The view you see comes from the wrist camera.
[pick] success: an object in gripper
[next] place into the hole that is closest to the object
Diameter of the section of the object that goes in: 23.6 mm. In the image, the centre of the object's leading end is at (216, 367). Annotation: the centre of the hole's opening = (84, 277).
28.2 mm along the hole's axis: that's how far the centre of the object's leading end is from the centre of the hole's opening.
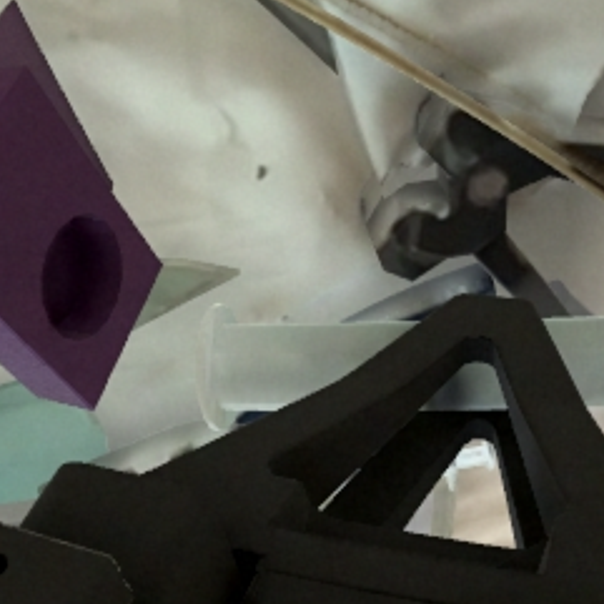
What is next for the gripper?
Swing the object's tail end 9° down in the image and 11° closer to the camera, pivoting on its leading end. Shift the object 12.9 mm up in the image and 8.5 mm closer to the camera. Then push it straight in.
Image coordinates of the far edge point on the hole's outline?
(121, 285)
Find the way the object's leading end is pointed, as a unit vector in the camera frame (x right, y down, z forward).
[-0.98, 0.03, 0.21]
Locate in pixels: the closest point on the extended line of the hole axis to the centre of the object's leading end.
(204, 293)
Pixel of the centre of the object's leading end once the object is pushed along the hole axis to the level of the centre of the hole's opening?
(99, 345)
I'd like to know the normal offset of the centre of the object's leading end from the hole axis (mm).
15.4
